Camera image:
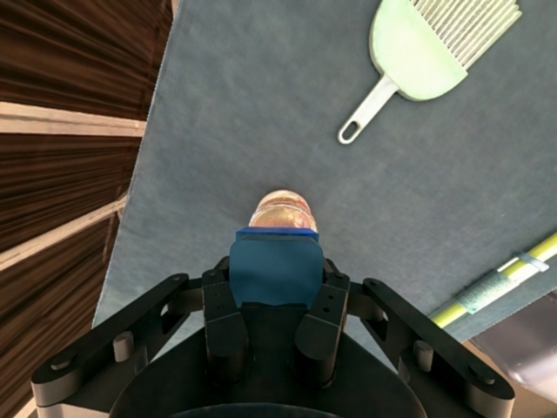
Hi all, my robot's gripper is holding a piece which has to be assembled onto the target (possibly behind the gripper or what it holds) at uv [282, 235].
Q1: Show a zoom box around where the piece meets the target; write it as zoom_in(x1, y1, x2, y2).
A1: zoom_in(200, 140, 430, 370)
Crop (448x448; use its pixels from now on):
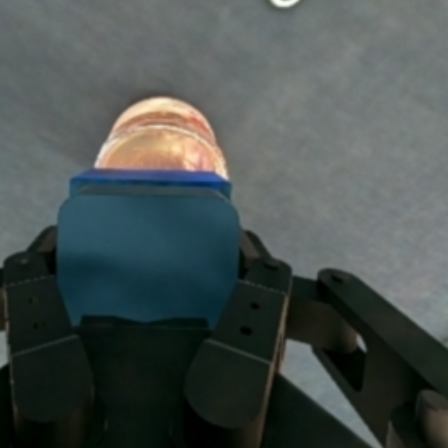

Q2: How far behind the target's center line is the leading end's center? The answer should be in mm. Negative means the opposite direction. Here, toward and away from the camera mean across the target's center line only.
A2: 1.3

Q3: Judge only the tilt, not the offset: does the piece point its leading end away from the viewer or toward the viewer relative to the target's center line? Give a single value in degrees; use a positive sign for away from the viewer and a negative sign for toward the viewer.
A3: 22

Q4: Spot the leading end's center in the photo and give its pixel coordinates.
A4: (150,232)

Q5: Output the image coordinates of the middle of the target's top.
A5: (160,186)

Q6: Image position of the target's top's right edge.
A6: (228,190)

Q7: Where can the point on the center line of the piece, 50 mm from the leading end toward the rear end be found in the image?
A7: (147,276)

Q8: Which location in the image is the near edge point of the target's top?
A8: (163,122)

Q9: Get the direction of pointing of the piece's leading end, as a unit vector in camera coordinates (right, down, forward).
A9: [0.02, 0.00, 1.00]

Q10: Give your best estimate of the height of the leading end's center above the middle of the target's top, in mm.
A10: 41.6 mm

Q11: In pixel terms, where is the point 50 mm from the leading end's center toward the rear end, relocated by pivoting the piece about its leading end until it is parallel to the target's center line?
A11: (144,325)

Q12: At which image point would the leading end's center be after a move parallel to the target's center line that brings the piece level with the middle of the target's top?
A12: (153,188)
